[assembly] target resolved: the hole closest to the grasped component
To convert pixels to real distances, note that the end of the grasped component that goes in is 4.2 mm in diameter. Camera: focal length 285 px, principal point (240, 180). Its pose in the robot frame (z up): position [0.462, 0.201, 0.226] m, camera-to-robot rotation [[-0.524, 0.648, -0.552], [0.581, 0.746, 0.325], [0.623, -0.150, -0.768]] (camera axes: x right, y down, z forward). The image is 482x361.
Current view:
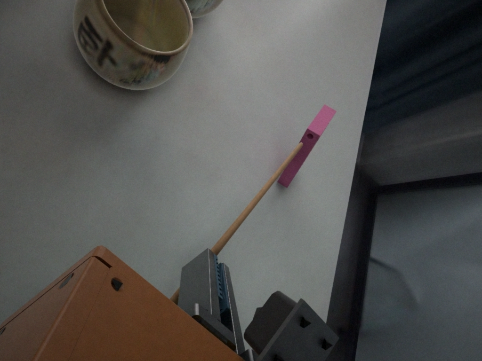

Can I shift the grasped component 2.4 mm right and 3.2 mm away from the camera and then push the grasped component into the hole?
No. Swing the grasped component's rear end 3° right and 12° toward the camera, pivoting on its leading end. Then make that move, and push it straight in.
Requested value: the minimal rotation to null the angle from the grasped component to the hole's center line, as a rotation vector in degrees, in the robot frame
[0, -12, -3]
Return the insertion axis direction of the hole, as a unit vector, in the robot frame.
[-1.00, 0.00, 0.00]
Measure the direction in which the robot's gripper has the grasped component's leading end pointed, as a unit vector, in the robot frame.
[-0.98, -0.05, 0.20]
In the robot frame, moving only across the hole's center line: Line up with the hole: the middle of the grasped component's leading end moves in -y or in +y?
+y
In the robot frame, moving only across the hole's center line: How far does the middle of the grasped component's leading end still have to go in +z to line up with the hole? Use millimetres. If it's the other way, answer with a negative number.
-1.6
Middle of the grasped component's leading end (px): (301, 143)
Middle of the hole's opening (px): (310, 136)
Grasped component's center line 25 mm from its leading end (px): (286, 163)
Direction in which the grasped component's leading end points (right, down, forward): [0.61, -0.70, 0.37]
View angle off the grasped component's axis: 55°
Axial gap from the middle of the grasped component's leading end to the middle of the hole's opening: 16.8 mm
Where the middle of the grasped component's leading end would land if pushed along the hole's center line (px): (309, 132)
